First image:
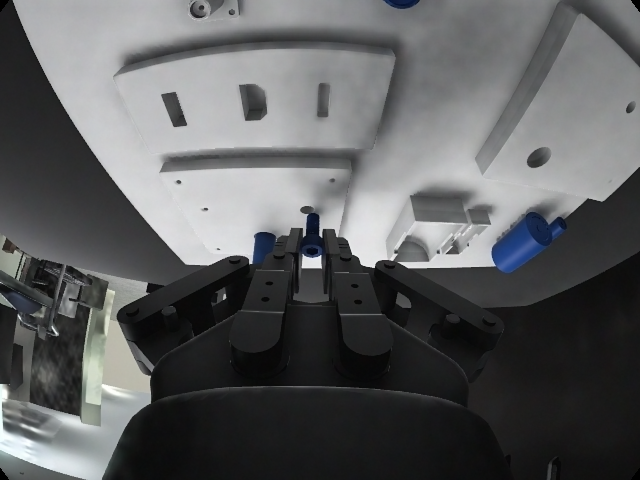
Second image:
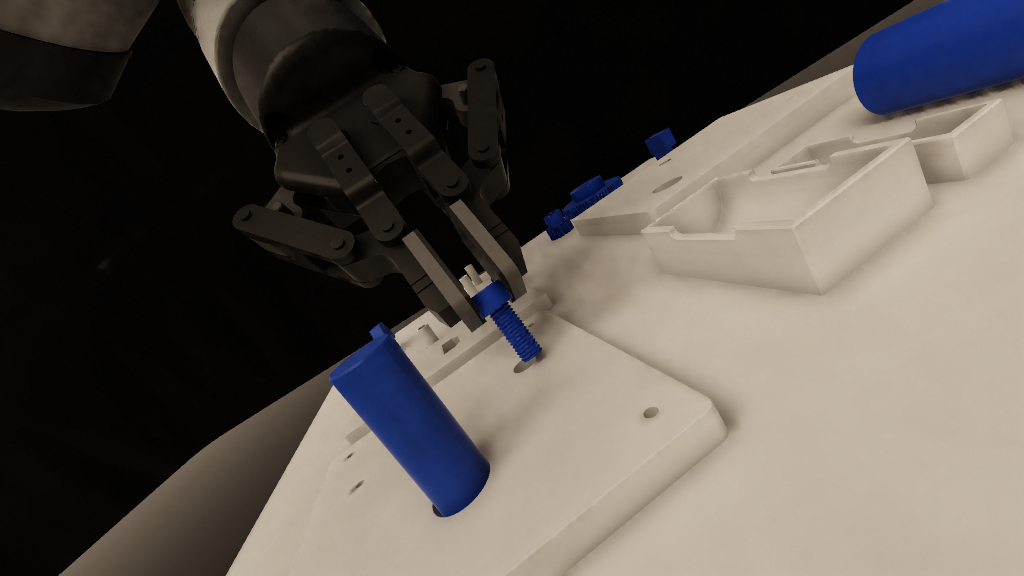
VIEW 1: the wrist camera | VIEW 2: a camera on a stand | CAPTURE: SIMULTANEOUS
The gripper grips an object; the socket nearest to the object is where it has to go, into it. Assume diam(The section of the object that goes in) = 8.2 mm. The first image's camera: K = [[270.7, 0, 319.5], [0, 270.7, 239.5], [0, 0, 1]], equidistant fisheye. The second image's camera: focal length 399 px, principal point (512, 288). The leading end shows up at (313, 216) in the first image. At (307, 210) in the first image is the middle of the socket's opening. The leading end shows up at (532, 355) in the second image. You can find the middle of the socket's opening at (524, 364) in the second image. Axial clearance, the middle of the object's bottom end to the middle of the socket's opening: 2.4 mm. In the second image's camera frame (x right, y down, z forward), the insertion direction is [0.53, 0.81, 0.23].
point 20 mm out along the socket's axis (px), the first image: (306, 237)
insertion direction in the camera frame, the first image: [-0.01, -0.88, 0.47]
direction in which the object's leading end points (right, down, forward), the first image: [0.00, -0.76, 0.65]
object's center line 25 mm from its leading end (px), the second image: (489, 296)
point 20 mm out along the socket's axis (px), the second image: (493, 319)
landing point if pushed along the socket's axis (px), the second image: (536, 361)
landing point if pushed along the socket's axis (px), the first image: (313, 213)
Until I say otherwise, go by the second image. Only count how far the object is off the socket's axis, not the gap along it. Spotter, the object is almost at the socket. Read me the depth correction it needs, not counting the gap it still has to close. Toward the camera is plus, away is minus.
-4 mm
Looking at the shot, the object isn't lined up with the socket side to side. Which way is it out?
Right
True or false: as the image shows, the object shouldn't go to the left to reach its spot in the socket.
False
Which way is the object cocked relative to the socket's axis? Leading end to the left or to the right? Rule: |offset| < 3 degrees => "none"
none
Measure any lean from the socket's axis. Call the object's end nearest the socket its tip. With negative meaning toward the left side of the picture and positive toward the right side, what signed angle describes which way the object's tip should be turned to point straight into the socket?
-1.9°
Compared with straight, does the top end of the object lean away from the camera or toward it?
away
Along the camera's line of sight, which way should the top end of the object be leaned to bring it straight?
Toward the camera
